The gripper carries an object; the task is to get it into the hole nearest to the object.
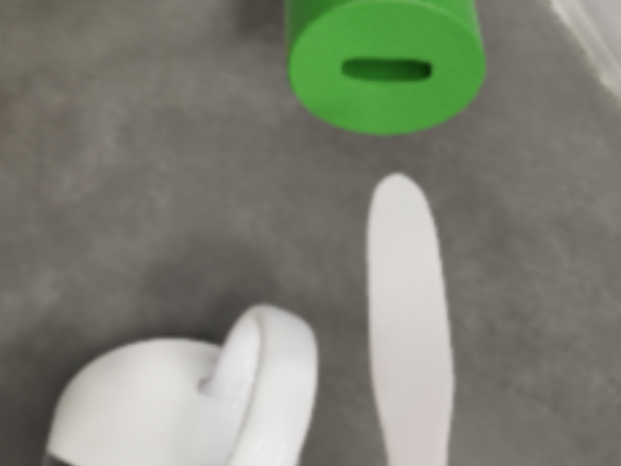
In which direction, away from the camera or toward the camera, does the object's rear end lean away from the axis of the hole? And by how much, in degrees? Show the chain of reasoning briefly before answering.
Leading end at [397, 177]
50 mm back along its center line: [410, 332]
If it were straight, that would be at [413, 356]
The difference has a component of 22.5 px toward the camera
At about 2.93 px/mm, that's 22.5 / 2.93 = 7.7 mm
Its rear end leans asin(7.7 / 50) = 9° that way, so its leading end points away from the camera
Answer: toward, 9°
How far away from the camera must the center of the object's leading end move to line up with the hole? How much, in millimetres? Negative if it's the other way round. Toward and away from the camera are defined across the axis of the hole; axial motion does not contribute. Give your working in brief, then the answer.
Leading end at [397, 177], hole at [386, 70]
Gap along the axis ≈ 32.4 mm
Pushed straight in, it lands at [387, 83]
Its miss has a component of 13.0 px away from the camera
Scale that way ≈ 3.04 px/mm
Offset = 13.0 / 3.04 = 4.3 mm
Answer: -4.3
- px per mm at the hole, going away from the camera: 3.1
